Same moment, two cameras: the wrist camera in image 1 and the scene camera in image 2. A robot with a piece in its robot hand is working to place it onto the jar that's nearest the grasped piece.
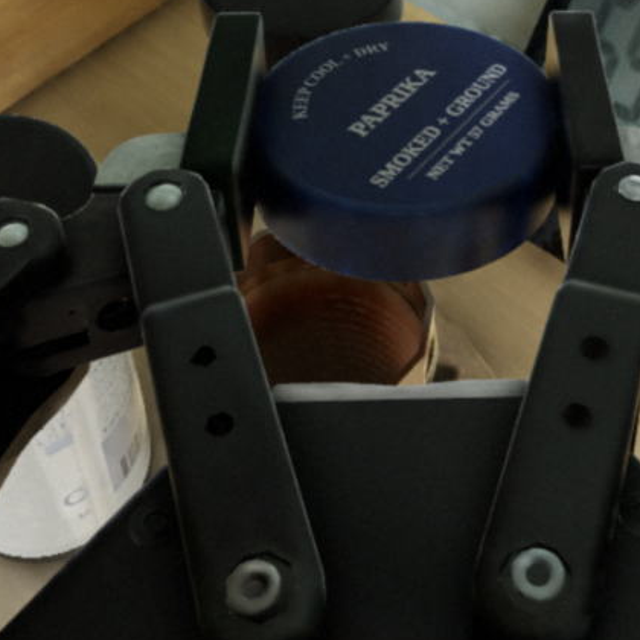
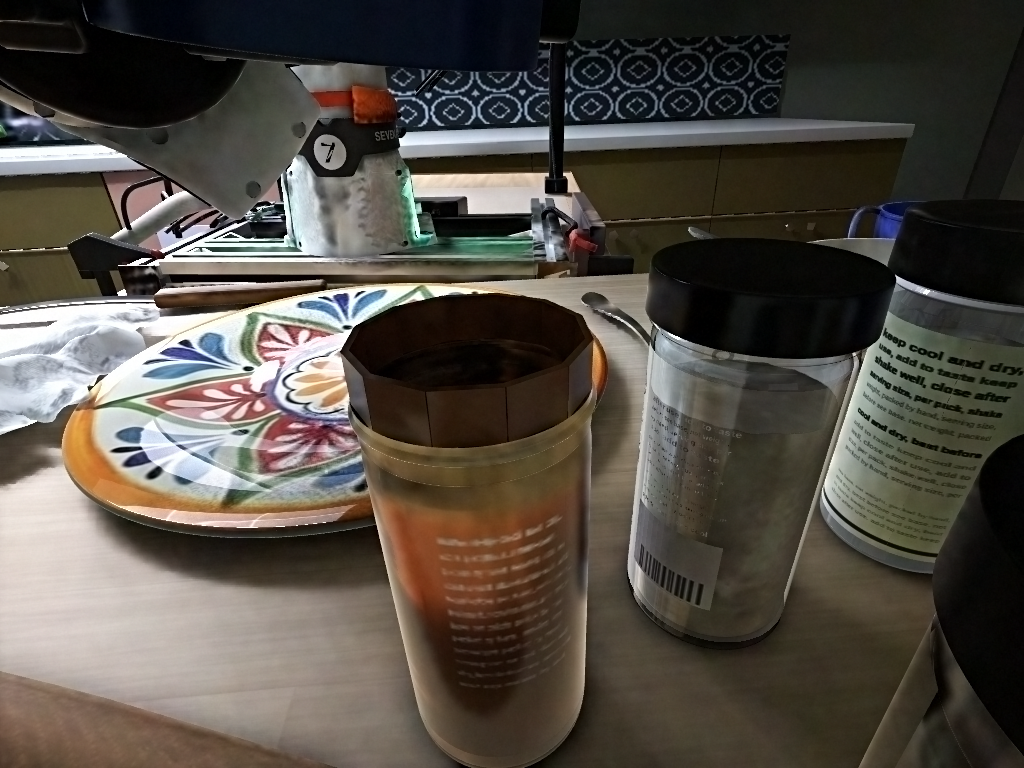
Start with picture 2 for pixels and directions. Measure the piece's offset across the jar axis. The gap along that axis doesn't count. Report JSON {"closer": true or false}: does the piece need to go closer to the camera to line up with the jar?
{"closer": false}
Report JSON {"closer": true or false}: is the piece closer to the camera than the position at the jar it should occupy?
{"closer": true}
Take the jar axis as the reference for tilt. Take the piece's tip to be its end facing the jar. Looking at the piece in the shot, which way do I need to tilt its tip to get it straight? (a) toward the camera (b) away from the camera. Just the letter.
a
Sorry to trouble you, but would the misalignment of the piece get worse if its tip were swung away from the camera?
Yes
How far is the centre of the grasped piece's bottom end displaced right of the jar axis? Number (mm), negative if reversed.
-14.2
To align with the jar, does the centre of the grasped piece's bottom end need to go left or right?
right
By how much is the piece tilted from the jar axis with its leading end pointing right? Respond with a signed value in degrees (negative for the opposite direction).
-6
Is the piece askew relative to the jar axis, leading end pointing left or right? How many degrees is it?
6° left
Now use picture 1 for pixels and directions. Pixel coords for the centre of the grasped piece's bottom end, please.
(405, 170)
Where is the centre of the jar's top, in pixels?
(317, 310)
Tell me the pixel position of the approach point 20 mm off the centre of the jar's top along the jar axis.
(314, 245)
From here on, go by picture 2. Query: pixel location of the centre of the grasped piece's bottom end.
(336, 44)
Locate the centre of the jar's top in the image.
(468, 332)
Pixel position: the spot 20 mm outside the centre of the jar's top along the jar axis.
(459, 216)
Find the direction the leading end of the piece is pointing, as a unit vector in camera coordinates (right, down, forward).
[-0.10, 0.82, 0.56]
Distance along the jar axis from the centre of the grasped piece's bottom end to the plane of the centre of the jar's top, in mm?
42.8 mm
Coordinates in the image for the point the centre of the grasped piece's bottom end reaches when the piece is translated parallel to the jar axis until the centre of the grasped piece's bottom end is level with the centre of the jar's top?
(386, 356)
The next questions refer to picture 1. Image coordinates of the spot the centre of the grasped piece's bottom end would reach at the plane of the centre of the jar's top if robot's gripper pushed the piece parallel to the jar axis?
(401, 319)
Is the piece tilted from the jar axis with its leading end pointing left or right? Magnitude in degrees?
1° right
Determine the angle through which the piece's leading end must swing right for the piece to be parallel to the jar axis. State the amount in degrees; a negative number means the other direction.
-1
